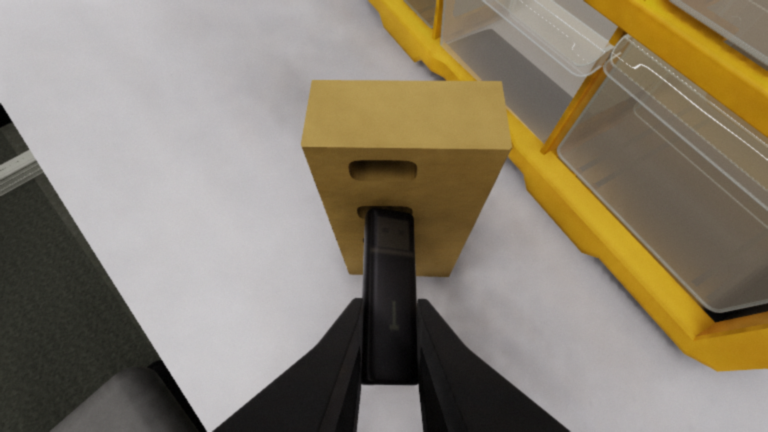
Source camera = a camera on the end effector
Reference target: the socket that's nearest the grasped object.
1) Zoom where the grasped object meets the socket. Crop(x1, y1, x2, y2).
crop(310, 160, 550, 400)
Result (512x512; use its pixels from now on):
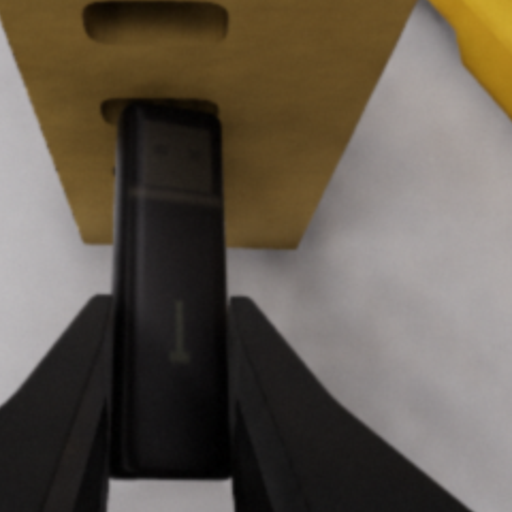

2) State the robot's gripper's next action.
Twist the grasped object 21° counterclockwise, as seen from its tail end. Move the grasped object 1.7 mm left. Then slide it straight in.

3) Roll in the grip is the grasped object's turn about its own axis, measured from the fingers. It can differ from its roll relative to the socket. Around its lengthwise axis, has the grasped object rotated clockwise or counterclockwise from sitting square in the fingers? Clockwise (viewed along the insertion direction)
Clockwise

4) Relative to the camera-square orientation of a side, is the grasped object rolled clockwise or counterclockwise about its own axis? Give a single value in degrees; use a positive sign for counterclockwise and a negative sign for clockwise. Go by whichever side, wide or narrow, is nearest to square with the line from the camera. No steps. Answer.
-20
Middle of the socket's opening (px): [159, 113]
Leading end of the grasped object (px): [169, 115]
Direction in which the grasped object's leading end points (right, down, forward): [0.01, -0.89, 0.46]
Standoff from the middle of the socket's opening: 0.5 mm
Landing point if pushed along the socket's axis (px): [169, 113]
